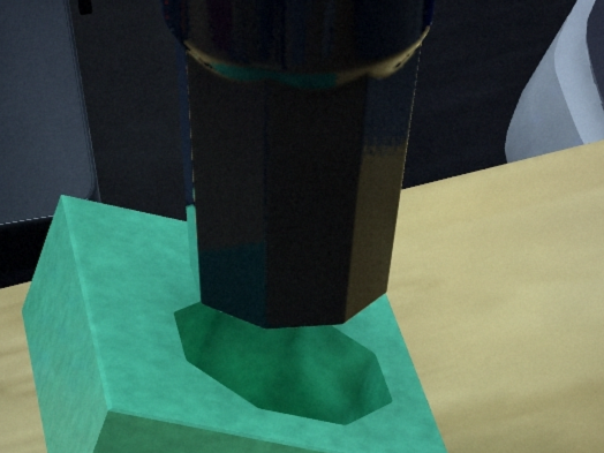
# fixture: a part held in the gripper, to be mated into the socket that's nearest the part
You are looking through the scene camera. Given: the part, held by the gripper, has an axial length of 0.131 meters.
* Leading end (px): [287, 279]
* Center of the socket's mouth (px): [283, 357]
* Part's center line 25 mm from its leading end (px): [290, 199]
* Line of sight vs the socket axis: 62.5°
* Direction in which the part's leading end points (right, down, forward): [-0.03, 0.86, 0.51]
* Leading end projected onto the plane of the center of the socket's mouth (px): [264, 339]
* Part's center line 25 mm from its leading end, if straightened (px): [318, 201]
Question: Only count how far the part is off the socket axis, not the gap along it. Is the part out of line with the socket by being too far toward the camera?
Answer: No
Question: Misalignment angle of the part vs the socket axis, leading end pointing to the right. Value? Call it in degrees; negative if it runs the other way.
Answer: 16.3
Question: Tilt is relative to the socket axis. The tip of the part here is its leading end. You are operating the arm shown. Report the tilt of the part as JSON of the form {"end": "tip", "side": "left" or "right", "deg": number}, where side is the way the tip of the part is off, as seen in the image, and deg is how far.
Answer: {"end": "tip", "side": "right", "deg": 16.3}
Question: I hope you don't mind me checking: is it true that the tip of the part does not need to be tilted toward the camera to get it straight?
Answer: No
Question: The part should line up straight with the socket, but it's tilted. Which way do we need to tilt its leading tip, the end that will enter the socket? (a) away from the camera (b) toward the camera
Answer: b
